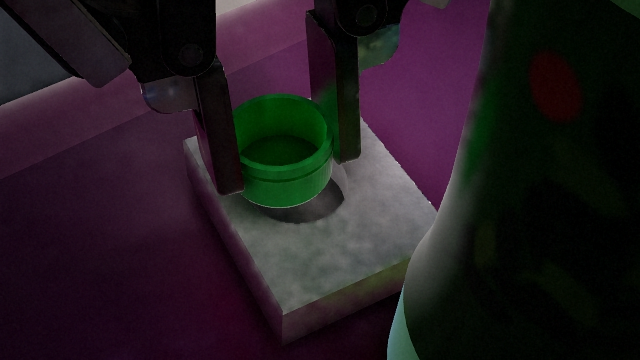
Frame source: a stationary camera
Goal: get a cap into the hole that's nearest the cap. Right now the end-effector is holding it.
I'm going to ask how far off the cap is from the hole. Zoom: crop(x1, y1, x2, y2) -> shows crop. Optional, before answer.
crop(180, 70, 410, 300)
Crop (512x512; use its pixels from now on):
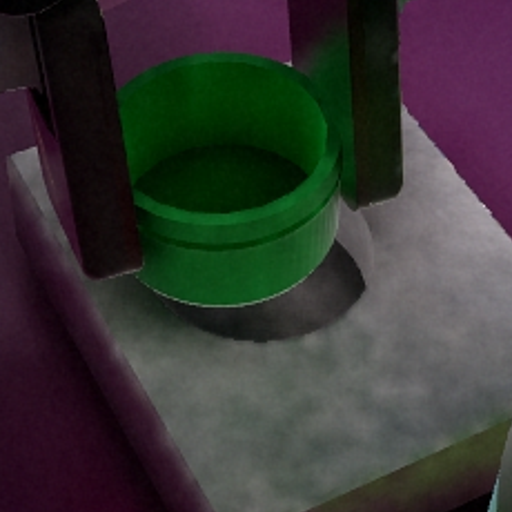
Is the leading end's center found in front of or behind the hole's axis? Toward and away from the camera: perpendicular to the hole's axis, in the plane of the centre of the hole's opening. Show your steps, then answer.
Leading end at (224, 226), hole at (257, 248)
Gap along the axis ≈ 2.9 mm
Pushed straight in, it lands at (223, 240)
Its miss has a component of 6.0 px away from the viewer
Scale that way ≈ 5.92 px/mm
Offset = 6.0 / 5.92 = 1.0 mm
=> Behind
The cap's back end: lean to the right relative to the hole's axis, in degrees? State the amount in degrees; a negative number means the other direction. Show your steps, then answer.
Leading end at (224, 226)
10 mm back along its center line: (221, 171)
If it were straight, that would be at (225, 172)
The difference has a component of 4.4 px to the left
At about 8.16 px/mm, that's 4.4 / 8.16 = 0.5 mm
Its back end leans asin(0.5 / 10) = 3° that way, so its leading end points to the right
=> -3
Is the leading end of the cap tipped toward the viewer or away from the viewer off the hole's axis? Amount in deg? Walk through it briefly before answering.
Leading end at (224, 226)
10 mm back along its center line: (221, 171)
If it were straight, that would be at (225, 172)
The difference has a component of 1.2 px away from the viewer
At about 5.97 px/mm, that's 1.2 / 5.97 = 0.2 mm
Its back end leans asin(0.2 / 10) = 1° that way, so its leading end points toward the viewer
=> Toward, 1°
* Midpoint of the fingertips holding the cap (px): (224, 200)
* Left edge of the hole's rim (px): (140, 243)
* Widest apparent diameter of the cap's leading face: 223 px
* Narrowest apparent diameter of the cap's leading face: 165 px
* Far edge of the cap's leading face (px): (228, 147)
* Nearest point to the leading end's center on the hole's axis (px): (258, 233)
